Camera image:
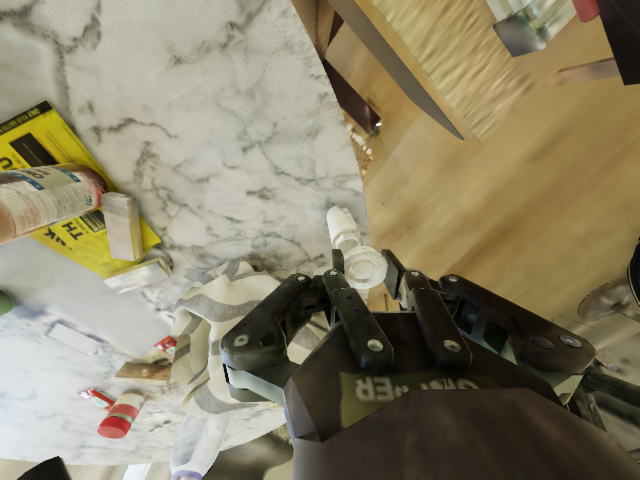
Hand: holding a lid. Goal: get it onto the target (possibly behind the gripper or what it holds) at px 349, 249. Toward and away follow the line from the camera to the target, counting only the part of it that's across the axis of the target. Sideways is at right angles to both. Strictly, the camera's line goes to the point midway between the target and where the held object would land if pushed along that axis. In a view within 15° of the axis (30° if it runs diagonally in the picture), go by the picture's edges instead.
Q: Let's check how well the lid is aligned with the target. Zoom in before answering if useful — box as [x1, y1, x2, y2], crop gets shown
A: [310, 190, 410, 290]
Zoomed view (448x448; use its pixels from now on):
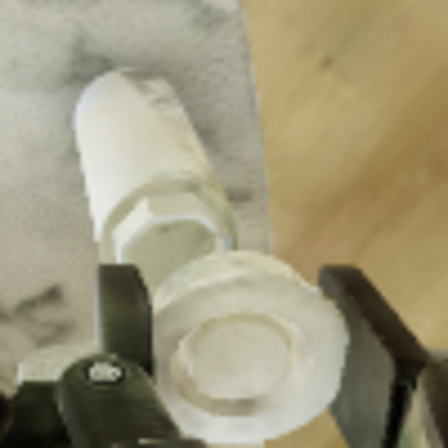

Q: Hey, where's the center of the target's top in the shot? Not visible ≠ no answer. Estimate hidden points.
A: (176, 264)

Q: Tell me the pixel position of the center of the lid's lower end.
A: (229, 318)

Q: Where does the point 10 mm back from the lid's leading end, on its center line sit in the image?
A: (238, 357)

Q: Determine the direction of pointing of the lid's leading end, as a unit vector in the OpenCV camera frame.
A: [0.01, -0.54, 0.84]

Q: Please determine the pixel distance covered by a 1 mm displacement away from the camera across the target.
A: 4.5

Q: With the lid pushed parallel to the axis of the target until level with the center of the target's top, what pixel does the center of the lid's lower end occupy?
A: (205, 257)

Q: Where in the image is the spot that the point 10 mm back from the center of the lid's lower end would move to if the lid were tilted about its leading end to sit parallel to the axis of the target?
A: (242, 352)

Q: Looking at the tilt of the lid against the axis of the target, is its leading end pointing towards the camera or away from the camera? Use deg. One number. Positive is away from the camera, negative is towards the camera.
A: -4

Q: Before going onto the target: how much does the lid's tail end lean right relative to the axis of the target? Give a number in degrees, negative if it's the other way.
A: -5

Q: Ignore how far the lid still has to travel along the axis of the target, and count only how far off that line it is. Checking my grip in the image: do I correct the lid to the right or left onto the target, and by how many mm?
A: Left, 6 mm

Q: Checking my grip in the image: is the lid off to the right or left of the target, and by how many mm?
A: Right, 6 mm
